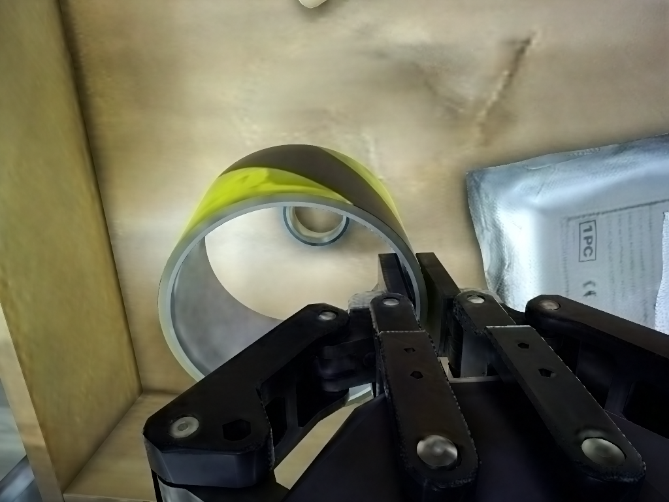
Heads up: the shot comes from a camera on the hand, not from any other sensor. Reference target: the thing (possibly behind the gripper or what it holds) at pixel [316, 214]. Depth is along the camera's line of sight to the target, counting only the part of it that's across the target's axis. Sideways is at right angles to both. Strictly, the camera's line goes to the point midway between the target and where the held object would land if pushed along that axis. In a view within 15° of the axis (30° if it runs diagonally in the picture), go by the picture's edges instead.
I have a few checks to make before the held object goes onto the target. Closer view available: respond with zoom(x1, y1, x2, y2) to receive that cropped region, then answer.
zoom(100, 50, 440, 390)
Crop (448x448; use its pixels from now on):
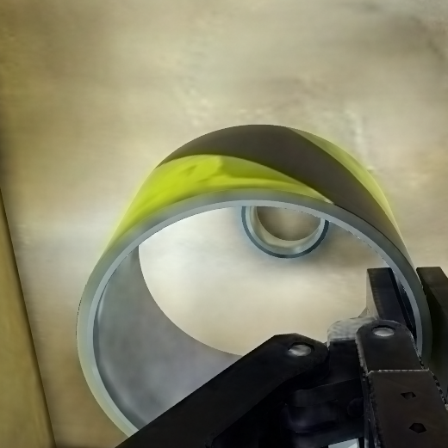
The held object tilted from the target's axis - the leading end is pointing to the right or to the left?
left
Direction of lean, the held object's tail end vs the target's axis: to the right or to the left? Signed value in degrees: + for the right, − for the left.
12
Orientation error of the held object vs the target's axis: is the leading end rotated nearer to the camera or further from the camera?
nearer
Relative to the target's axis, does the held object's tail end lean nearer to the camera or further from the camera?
further
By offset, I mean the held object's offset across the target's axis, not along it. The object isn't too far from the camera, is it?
Yes, it is.
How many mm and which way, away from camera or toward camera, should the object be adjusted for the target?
1.6 mm toward the camera.
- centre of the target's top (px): [284, 216]
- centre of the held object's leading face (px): [262, 257]
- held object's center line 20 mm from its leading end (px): [261, 288]
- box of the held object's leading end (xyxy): [125, 124, 396, 366]
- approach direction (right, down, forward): [0.12, -0.34, 0.93]
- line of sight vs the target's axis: 18 degrees
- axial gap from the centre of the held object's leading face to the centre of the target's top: 43.0 mm
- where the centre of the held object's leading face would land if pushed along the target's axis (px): [284, 220]
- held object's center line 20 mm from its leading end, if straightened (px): [249, 280]
